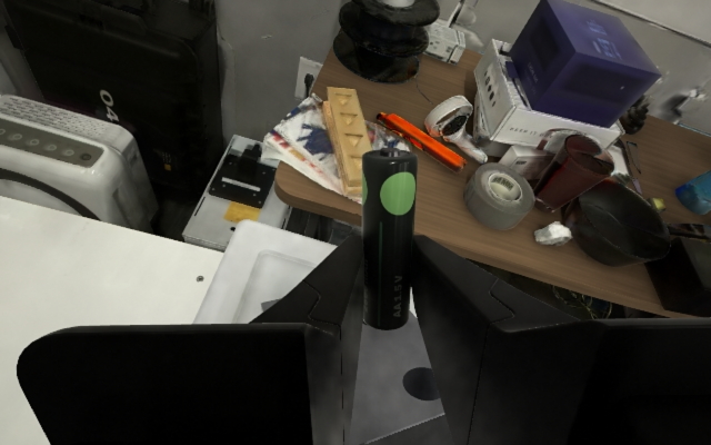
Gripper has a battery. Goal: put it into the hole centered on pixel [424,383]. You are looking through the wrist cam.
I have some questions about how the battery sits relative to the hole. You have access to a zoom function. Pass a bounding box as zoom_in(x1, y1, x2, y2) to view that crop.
zoom_in(120, 15, 550, 445)
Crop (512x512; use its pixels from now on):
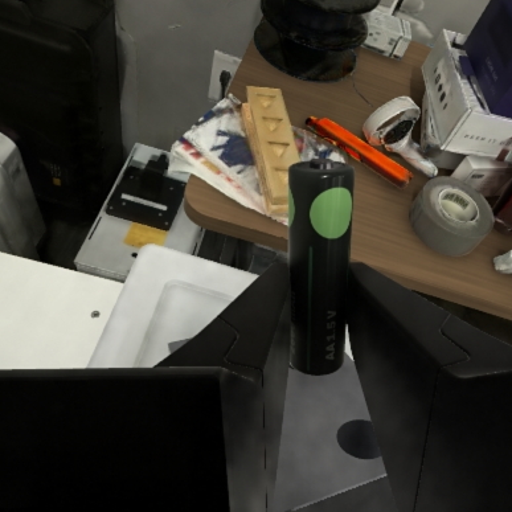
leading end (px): (315, 359)
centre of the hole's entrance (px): (362, 438)
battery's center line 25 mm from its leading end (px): (318, 270)
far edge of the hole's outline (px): (362, 419)
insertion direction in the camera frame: [0.01, 0.93, 0.37]
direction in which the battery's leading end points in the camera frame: [0.01, 0.93, 0.37]
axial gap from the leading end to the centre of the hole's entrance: 30.4 mm
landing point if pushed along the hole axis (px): (313, 451)
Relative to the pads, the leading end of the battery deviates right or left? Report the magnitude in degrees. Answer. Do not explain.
0 degrees
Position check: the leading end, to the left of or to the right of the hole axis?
left
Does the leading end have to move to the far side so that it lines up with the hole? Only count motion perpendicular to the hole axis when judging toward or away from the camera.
yes
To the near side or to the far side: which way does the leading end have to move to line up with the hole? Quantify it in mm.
6.6 mm to the far side
